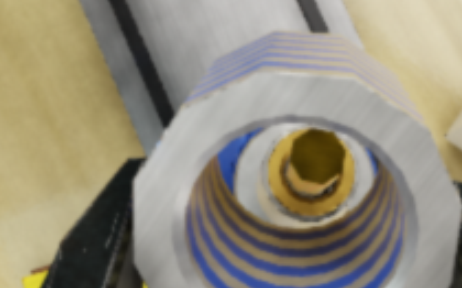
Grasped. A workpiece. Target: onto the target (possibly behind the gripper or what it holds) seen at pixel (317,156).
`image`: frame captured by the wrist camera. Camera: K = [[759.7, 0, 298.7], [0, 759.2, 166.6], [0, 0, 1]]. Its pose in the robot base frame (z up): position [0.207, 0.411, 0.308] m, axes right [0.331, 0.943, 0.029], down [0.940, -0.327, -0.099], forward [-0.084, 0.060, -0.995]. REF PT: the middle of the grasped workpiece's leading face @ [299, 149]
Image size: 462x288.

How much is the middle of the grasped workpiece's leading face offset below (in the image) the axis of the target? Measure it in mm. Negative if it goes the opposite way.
-0.2
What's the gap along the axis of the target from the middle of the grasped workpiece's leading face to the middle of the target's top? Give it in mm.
Can't tell exactly from nearly end-on: probably 0 to 16 mm. A side view would help.
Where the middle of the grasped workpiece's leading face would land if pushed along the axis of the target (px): [297, 155]
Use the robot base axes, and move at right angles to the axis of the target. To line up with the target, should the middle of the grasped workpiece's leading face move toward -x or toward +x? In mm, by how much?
+x, 1.6 mm
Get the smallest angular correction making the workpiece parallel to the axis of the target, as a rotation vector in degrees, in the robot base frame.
[-10, -21, 0]
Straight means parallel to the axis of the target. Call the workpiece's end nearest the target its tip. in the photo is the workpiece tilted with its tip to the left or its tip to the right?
right
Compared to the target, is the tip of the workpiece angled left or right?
Right.
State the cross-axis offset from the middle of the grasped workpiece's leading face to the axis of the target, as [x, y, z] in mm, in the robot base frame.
[1.6, 3.9, 0.0]
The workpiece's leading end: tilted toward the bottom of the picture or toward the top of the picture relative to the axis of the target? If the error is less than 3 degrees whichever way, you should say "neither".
Up
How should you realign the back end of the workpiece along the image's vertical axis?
Tilt it up
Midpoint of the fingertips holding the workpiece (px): [297, 174]
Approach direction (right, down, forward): [-0.03, 0.10, 0.99]
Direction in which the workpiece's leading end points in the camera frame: [0.01, -0.30, 0.96]
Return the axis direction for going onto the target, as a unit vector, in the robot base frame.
[0.00, 0.00, -1.00]
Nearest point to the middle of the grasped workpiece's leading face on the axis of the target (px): [320, 151]
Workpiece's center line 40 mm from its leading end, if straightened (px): [307, 116]
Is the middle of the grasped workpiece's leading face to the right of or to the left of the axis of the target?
Left
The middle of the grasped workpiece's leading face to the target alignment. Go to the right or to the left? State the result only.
Right
